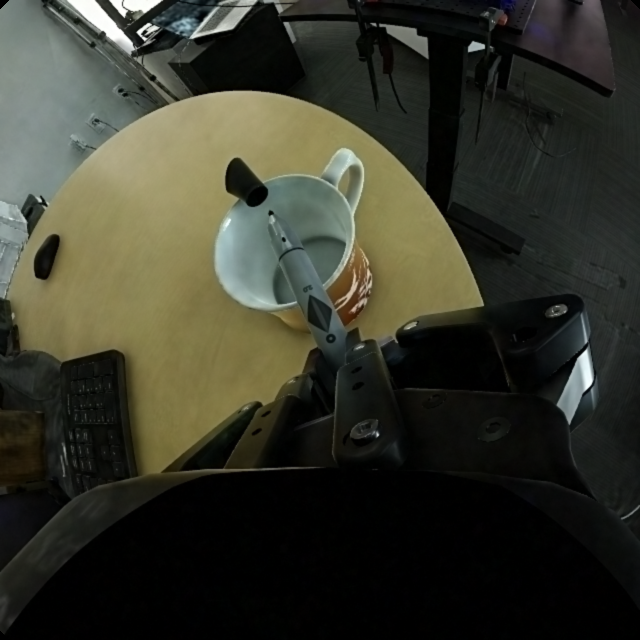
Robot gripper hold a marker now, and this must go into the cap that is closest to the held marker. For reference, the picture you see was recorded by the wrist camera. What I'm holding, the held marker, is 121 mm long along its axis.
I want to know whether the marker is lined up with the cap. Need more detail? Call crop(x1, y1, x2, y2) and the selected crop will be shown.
crop(230, 150, 330, 250)
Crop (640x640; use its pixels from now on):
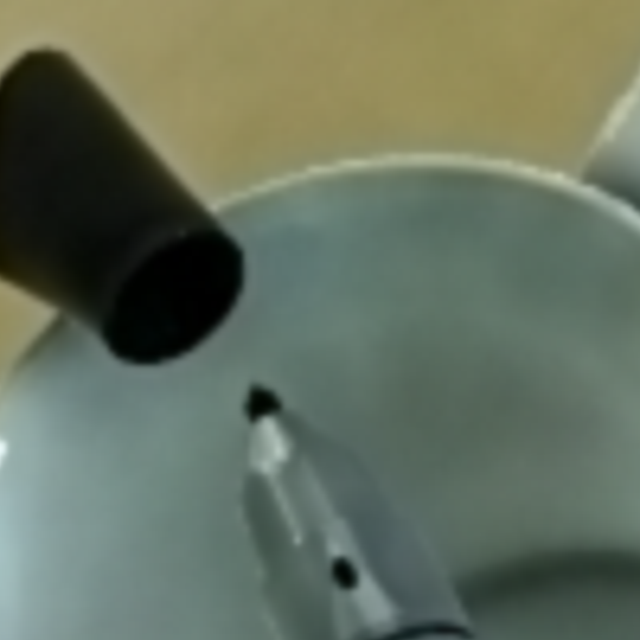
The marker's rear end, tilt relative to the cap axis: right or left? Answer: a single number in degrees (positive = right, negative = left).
-12
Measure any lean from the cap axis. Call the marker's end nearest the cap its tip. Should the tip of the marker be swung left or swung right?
It should be swung left.
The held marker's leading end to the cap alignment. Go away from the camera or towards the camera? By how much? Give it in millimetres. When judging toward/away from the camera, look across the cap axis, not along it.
away, 2.1 mm
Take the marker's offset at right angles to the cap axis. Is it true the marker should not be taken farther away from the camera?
No
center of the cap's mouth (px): (174, 298)
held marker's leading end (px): (250, 382)
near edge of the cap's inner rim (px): (142, 261)
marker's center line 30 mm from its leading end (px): (368, 624)
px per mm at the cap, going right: 10.3
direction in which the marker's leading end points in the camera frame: [-0.41, -0.86, 0.31]
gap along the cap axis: 16.3 mm
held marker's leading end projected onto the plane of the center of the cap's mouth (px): (165, 287)
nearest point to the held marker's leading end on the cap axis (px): (259, 392)
